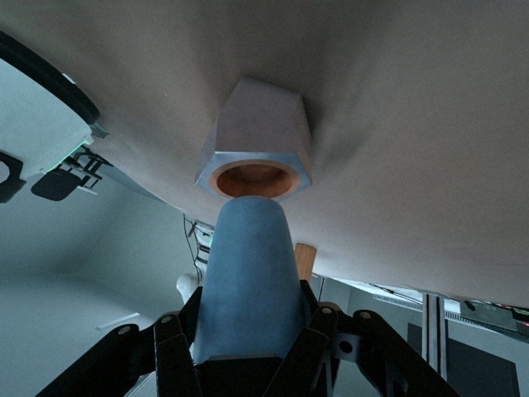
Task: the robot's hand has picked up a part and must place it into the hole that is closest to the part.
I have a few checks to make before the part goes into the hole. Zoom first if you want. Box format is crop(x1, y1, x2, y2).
crop(100, 77, 420, 397)
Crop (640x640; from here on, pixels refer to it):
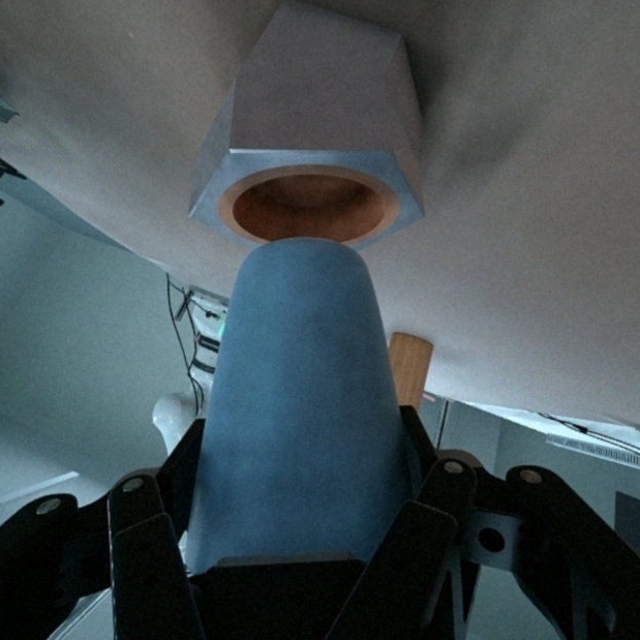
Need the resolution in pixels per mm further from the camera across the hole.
1.0
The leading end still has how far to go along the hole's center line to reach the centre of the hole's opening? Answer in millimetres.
11.5 mm
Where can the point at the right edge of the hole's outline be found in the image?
(383, 216)
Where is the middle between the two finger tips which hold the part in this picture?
(307, 424)
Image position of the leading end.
(304, 256)
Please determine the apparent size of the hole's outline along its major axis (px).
153 px
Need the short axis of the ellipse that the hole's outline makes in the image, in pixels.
71 px
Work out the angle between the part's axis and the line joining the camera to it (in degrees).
69°
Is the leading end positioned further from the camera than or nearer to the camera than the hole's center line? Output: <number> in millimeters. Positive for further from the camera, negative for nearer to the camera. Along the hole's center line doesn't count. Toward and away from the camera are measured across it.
17.4
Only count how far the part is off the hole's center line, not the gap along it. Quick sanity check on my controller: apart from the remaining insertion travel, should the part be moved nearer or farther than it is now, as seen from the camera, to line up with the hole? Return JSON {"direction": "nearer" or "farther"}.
{"direction": "nearer"}
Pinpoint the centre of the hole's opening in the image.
(310, 217)
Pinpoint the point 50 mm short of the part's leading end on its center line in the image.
(304, 368)
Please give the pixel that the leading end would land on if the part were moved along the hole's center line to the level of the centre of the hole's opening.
(304, 233)
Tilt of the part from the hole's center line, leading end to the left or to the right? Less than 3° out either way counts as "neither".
neither
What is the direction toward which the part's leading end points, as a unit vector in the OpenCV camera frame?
[-0.03, -0.92, 0.39]
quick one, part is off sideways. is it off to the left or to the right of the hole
to the left
